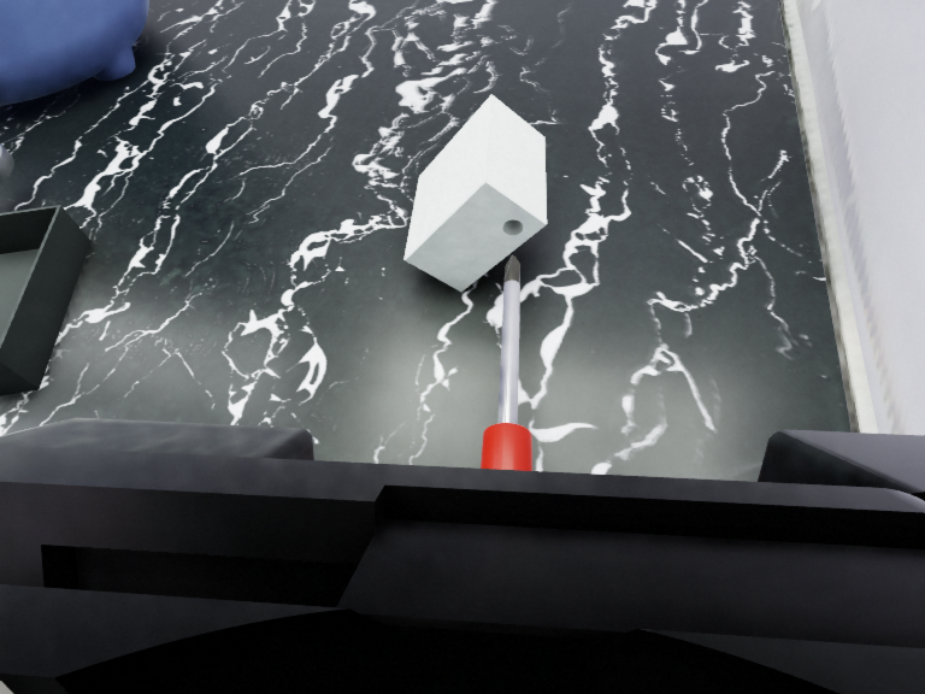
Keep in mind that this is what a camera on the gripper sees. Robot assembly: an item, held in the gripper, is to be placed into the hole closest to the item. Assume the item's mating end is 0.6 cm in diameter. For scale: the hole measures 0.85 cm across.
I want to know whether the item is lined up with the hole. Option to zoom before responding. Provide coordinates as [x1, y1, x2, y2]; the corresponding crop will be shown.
[460, 180, 590, 310]
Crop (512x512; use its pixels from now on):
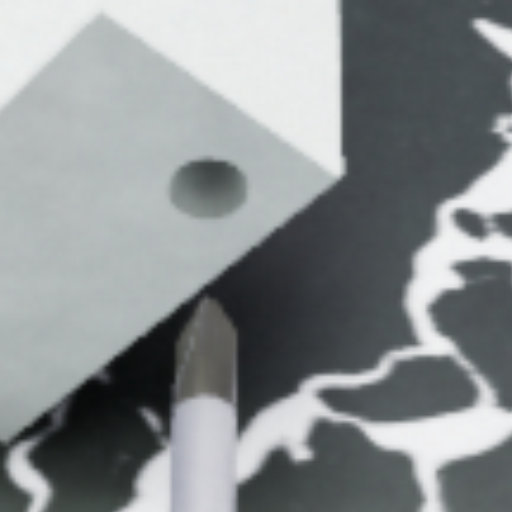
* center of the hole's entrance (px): (208, 189)
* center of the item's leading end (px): (208, 301)
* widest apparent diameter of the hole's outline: 81 px
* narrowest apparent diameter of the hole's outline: 60 px
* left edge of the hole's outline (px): (167, 189)
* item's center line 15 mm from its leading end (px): (204, 410)
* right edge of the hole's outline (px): (249, 189)
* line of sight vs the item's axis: 43 deg
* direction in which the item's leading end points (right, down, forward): [0.08, -0.79, 0.61]
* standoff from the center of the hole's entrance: 19 mm
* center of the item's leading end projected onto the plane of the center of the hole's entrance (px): (211, 170)
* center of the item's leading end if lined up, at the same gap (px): (204, 319)
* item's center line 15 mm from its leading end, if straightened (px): (205, 415)

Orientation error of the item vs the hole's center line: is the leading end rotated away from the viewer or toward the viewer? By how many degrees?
3 deg away

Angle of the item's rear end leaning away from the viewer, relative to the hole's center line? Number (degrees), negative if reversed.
-3

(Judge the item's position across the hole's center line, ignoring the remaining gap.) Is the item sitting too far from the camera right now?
No

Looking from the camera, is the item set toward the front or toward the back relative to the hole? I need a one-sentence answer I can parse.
It is set toward the front.
